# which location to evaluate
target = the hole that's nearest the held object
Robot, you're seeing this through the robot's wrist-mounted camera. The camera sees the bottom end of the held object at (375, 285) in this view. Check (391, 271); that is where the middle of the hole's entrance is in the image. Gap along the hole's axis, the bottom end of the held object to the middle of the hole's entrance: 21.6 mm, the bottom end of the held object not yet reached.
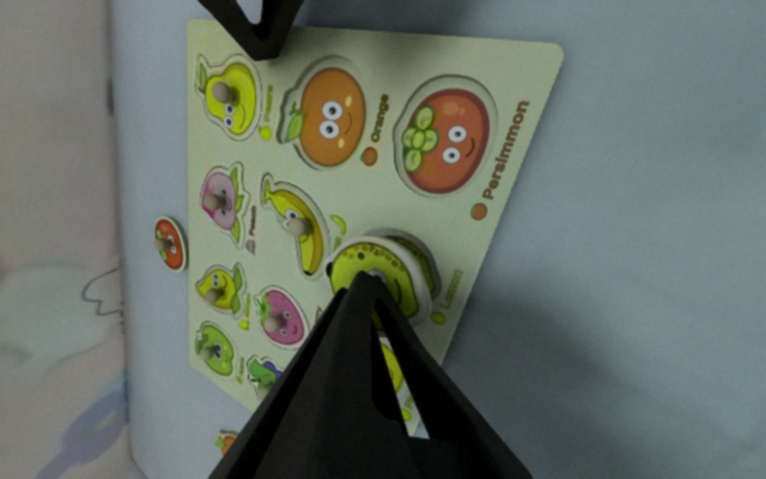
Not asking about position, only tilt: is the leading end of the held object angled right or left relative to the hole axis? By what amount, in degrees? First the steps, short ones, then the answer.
Leading end at (375, 285)
10 mm back along its center line: (365, 292)
If it were straight, that would be at (366, 293)
The difference has a component of 0.8 px left
At about 2.01 px/mm, that's 0.8 / 2.01 = 0.4 mm
Its rear end leans asin(0.4 / 10) = 2° that way, so its leading end points right
So: 2° right

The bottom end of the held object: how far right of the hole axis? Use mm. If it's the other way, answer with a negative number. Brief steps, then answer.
Leading end at (375, 285), hole at (391, 271)
Gap along the axis ≈ 21.6 mm
Pushed straight in, it lands at (390, 271)
Its miss has a component of 0.3 px left
Scale that way ≈ 1.65 px/mm
Offset = 0.3 / 1.65 = 0.2 mm
So: -0.2
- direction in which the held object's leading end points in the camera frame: [0.42, -0.14, 0.90]
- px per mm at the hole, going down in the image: 1.7
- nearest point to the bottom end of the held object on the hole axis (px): (375, 285)
